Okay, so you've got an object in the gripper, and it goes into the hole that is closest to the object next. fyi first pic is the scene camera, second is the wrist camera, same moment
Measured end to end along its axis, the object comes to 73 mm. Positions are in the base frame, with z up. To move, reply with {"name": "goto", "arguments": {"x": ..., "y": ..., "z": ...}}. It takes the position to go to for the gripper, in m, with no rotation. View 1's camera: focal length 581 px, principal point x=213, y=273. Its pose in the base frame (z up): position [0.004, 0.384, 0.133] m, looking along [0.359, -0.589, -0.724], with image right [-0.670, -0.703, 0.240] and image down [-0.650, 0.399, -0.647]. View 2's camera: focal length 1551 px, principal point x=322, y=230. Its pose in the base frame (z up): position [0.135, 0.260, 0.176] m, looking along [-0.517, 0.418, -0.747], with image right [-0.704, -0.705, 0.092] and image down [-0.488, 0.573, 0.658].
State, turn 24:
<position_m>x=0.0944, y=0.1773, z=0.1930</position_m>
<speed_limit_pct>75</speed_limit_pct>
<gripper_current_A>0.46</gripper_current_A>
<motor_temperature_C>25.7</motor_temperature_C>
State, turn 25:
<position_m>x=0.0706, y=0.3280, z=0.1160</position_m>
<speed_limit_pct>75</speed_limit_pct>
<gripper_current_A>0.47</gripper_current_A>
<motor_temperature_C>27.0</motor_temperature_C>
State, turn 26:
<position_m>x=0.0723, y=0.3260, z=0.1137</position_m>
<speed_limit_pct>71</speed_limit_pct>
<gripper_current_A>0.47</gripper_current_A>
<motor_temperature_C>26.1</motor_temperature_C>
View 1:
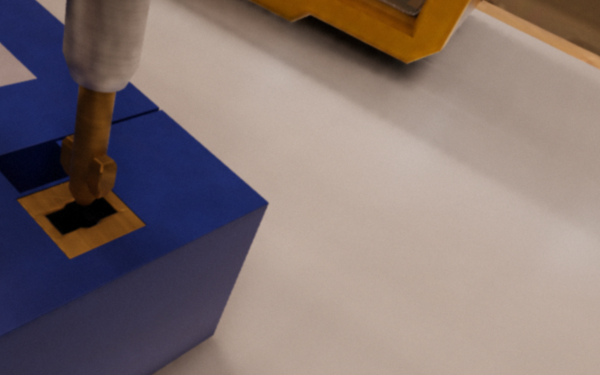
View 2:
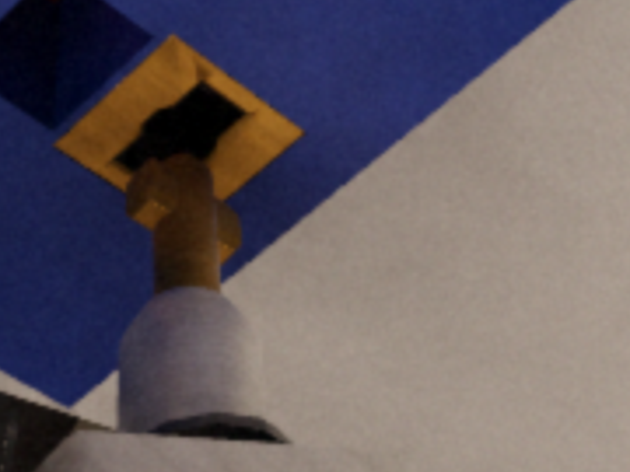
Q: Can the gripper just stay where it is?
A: {"name": "goto", "arguments": {"x": 0.0723, "y": 0.3260, "z": 0.1137}}
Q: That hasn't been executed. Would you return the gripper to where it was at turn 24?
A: {"name": "goto", "arguments": {"x": 0.0944, "y": 0.1773, "z": 0.1930}}
